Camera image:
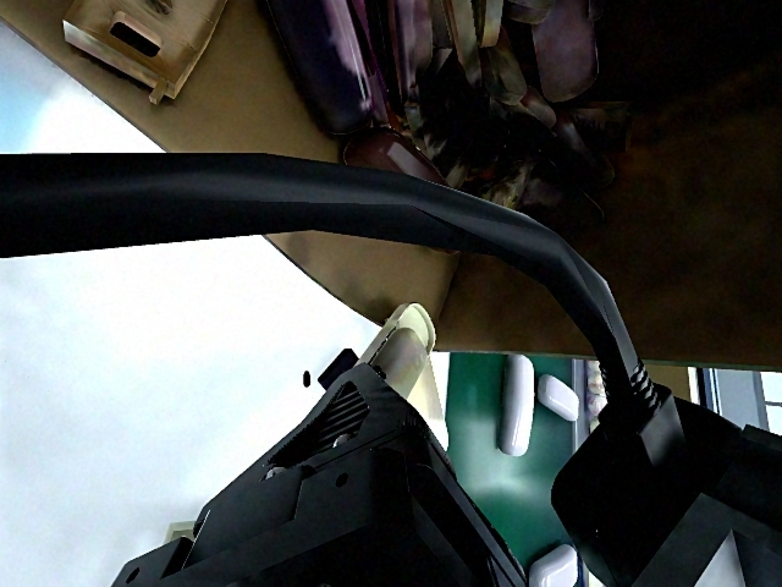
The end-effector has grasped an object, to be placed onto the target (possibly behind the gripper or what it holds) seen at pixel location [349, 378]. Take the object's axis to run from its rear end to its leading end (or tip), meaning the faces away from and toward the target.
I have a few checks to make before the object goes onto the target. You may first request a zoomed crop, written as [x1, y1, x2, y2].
[190, 250, 450, 510]
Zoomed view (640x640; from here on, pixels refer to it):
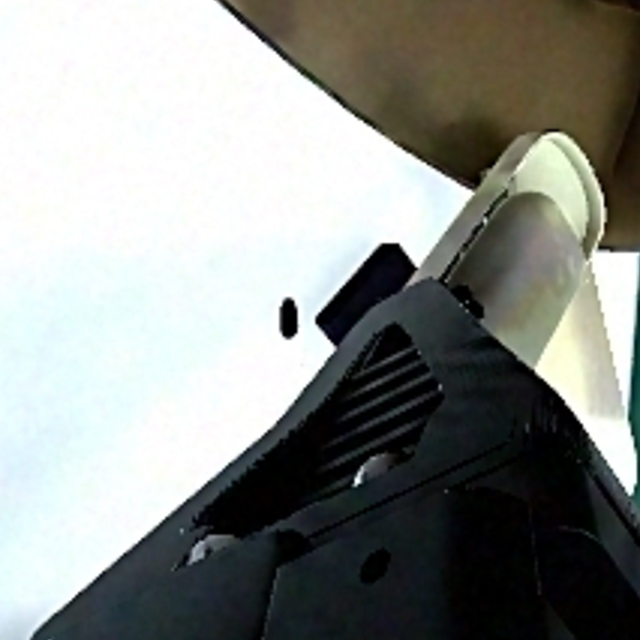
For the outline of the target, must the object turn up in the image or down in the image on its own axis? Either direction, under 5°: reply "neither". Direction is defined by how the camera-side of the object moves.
neither
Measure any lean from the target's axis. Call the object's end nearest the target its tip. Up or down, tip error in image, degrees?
Down 5°
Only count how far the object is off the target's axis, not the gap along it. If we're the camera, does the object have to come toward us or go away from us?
away from us
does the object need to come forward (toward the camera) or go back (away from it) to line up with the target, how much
back, 5 mm
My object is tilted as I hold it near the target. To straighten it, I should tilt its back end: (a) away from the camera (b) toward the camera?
b
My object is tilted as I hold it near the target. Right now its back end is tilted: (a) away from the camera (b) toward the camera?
a
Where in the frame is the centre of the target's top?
(393, 318)
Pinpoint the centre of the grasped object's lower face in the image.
(459, 325)
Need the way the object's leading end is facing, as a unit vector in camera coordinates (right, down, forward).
[-0.74, 0.17, 0.65]
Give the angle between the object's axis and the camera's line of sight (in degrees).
45
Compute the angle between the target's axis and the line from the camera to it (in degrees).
37
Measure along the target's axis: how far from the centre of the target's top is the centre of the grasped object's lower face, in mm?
30 mm
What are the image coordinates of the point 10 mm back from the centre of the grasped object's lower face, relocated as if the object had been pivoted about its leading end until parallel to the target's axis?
(492, 330)
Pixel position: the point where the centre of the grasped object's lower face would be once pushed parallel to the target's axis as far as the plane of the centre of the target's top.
(377, 312)
